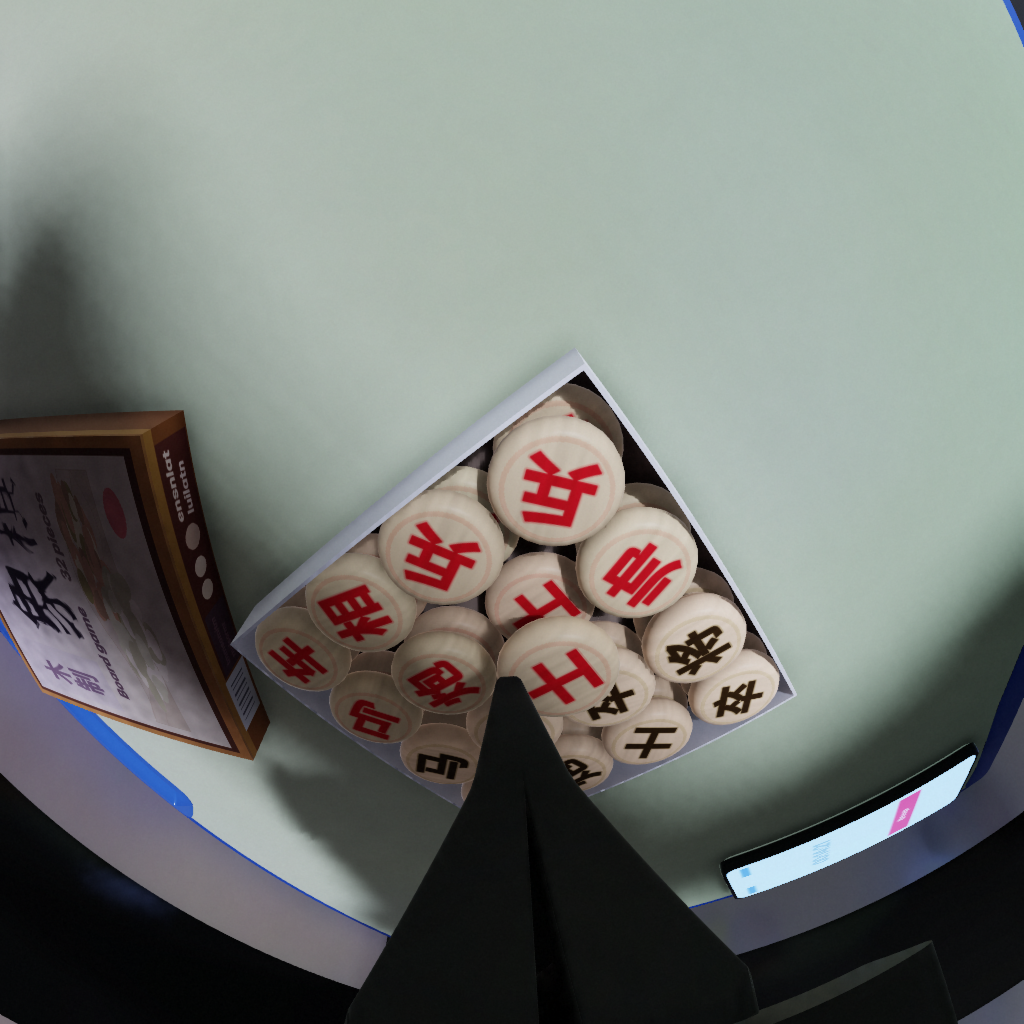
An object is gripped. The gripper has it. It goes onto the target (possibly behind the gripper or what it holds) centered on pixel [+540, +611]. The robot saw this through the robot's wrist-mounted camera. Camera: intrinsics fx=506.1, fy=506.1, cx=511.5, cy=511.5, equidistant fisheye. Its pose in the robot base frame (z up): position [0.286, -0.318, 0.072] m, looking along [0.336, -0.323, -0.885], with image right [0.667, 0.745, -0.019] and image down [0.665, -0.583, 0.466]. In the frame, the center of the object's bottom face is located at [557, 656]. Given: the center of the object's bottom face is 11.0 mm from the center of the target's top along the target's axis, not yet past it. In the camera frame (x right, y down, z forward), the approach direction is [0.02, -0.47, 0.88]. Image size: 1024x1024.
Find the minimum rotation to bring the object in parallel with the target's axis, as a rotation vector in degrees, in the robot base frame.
[3, 2, 0]

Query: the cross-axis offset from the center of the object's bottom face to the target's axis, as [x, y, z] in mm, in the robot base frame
[-5.5, 0.1, 0.0]

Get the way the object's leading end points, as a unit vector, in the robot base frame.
[0.03, -0.05, -1.00]

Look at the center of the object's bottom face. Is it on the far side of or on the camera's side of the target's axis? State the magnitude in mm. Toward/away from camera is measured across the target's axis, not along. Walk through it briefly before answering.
Leading end at [557, 656], target at [540, 611]
Gap along the axis ≈ 11.0 mm
Pushed straight on, it lands at [554, 625]
Its miss has a component of 14.3 px away from the camera
Scale that way ≈ 3.19 px/mm
Offset = 14.3 / 3.19 = 4.5 mm
Final answer: 4.5 mm to the far side

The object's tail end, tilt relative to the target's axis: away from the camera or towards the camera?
Towards
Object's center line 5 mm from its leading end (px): [558, 671]
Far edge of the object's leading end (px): [559, 695]
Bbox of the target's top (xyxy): [488, 568, 593, 649]
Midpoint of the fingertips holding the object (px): [507, 692]
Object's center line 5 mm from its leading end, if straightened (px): [558, 672]
